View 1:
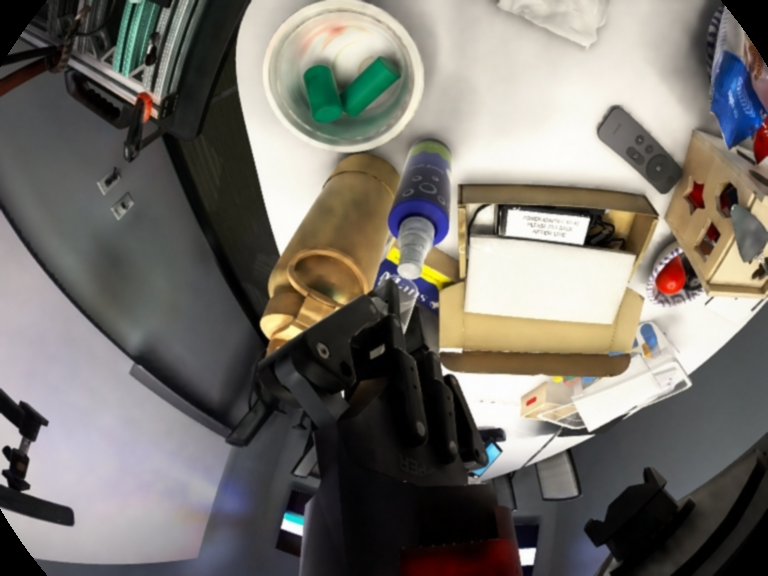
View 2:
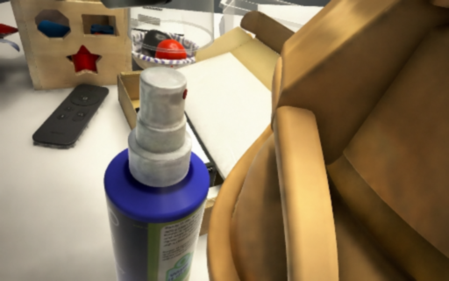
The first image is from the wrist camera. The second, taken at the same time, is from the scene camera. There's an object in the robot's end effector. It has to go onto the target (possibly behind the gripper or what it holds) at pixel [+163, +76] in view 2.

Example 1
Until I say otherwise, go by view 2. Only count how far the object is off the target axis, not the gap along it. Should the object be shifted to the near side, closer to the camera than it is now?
No
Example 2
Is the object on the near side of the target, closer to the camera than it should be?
Yes
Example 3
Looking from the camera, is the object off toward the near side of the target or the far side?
Near side
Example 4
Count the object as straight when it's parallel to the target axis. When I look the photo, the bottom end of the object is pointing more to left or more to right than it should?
right
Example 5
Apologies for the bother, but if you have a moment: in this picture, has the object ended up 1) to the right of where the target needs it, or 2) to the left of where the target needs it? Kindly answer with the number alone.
1
